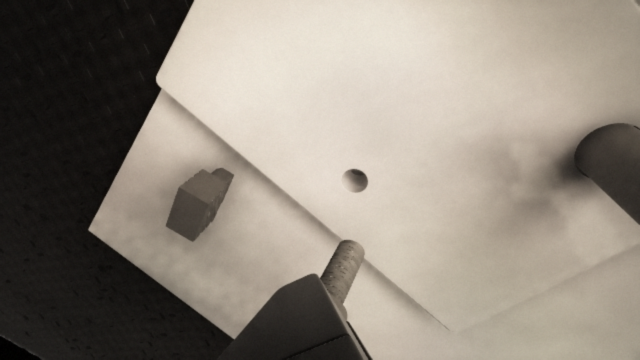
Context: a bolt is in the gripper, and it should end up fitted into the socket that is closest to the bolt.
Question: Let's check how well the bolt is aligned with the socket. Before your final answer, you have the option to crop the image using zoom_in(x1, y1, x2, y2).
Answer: zoom_in(250, 140, 440, 330)
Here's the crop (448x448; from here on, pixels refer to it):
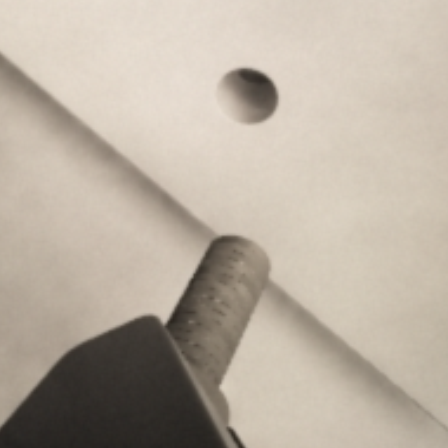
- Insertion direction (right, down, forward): [0.23, -0.44, 0.87]
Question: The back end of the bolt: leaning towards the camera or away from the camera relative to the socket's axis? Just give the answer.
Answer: Away
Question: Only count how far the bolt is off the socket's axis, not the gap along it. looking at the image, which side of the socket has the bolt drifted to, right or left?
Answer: right
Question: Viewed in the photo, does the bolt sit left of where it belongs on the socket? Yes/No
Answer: No
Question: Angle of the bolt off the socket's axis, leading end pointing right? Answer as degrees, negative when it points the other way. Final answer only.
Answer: 9
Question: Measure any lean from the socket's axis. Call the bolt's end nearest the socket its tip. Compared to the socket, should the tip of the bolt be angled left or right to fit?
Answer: Left.
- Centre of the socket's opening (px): (246, 97)
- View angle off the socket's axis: 28°
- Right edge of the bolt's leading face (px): (271, 273)
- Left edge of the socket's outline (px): (216, 89)
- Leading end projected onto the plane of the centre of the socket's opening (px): (264, 155)
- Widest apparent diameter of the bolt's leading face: 67 px
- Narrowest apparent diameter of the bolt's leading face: 44 px
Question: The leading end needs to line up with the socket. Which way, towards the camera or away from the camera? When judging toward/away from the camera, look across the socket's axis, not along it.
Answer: Towards
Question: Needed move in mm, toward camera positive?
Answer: 9 mm
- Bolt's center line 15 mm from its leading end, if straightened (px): (218, 347)
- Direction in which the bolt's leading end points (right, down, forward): [0.41, -0.52, 0.75]
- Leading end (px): (239, 260)
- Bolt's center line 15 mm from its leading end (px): (193, 353)
